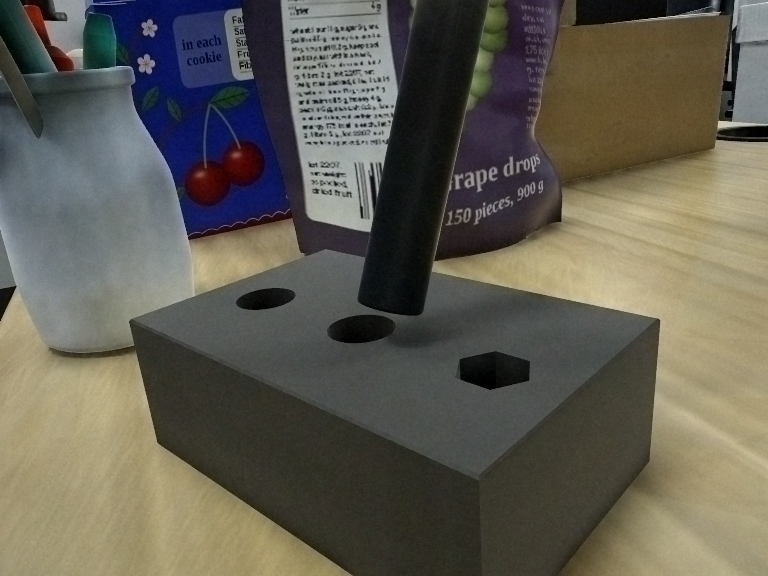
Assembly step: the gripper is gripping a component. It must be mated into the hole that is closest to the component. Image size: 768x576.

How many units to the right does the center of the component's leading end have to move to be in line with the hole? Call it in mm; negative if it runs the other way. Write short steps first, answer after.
Bottom at (389, 307), hole at (361, 328)
Gap along the axis ≈ 7.4 mm
Pushed straight in, it lands at (392, 338)
Its miss has a component of 29.7 px to the right
Scale that way ≈ 4.32 px/mm
Offset = 29.7 / 4.32 = 6.9 mm
Answer: -6.9
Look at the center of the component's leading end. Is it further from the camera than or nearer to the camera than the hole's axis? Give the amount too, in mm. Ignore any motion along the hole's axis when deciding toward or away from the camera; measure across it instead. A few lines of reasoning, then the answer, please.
Bottom at (389, 307), hole at (361, 328)
Gap along the axis ≈ 7.4 mm
Pushed straight in, it lands at (392, 338)
Its miss has a component of 12.7 px nearer to the camera
Scale that way ≈ 1.77 px/mm
Offset = 12.7 / 1.77 = 7.2 mm
Answer: Nearer, 7.2 mm
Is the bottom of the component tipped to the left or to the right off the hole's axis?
Left
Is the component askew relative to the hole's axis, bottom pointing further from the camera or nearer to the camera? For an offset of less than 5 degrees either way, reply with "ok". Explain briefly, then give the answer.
If it were straight, the component would be seen about 68° from end-on
It's seen about 81° from end-on
Its back end leans 81 - 68 = 13° further from the camera, so its bottom points nearer to the camera
Answer: Nearer
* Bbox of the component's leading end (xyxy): [356, 299, 422, 316]
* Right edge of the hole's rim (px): (395, 325)
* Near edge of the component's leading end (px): (393, 314)
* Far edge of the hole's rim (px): (360, 314)
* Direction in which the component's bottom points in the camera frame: [-0.20, 0.97, 0.13]
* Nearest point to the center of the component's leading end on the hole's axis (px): (358, 299)
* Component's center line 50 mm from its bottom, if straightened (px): (370, 71)
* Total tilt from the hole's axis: 20 degrees
